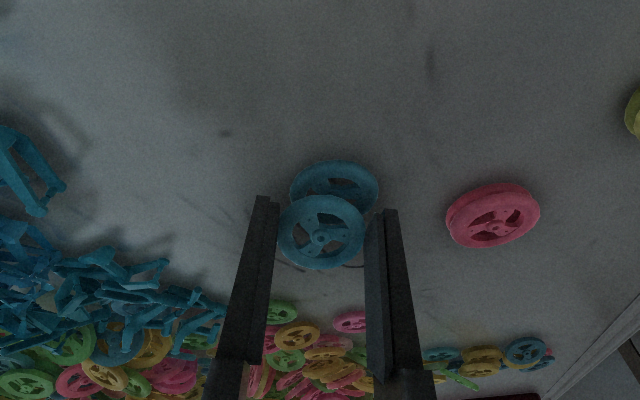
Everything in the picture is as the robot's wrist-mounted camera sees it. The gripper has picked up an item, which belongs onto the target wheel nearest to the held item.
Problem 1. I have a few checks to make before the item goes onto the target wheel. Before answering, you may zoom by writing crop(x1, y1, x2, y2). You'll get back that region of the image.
crop(210, 90, 410, 290)
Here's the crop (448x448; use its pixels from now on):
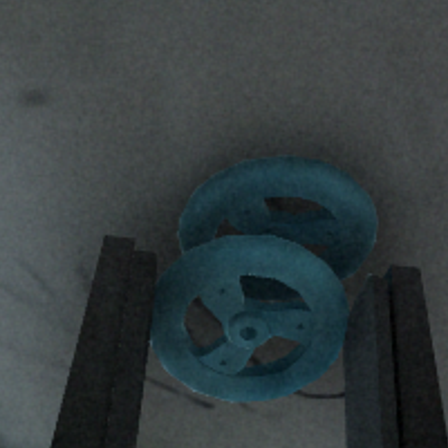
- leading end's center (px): (247, 313)
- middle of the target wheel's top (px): (279, 247)
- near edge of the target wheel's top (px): (276, 174)
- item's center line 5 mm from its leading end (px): (248, 333)
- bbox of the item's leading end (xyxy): [150, 230, 344, 384]
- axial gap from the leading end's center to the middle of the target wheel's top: 6.6 mm
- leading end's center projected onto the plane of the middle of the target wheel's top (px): (246, 279)
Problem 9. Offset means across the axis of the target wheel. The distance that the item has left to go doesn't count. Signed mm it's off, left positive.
5.5 mm
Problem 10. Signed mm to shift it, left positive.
-5.5 mm
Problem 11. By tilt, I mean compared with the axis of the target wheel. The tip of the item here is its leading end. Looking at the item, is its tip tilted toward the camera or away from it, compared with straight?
away
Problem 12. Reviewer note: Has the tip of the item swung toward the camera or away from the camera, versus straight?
The tip has swung 16° away from the camera.
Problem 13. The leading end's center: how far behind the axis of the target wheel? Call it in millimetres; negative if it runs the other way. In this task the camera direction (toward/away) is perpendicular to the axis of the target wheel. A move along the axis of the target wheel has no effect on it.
7.4
